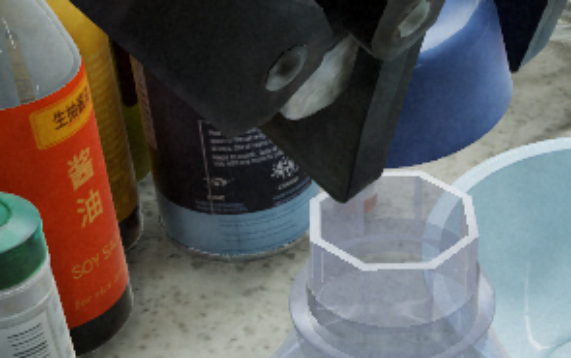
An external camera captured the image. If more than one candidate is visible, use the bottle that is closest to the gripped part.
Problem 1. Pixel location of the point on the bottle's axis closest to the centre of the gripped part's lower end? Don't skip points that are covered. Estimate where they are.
[393, 141]
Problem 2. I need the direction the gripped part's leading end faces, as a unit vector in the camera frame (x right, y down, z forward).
[0.13, 0.70, 0.70]
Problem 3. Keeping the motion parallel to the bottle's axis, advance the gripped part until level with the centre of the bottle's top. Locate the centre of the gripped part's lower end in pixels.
[407, 177]
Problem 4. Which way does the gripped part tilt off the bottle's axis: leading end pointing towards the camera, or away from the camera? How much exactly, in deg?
3.9° away
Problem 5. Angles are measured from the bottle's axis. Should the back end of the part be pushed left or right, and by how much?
Right, 12.9°
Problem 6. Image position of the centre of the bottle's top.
[393, 217]
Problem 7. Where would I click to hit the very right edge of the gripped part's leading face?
[512, 86]
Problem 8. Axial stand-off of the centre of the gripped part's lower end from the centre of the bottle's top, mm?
13.5 mm
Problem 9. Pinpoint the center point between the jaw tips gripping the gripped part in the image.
[399, 84]
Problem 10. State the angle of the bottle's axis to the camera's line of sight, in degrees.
53.5
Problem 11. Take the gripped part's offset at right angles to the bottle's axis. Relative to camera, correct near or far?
Near
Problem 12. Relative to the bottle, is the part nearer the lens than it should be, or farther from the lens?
Farther
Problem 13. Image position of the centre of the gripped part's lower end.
[408, 103]
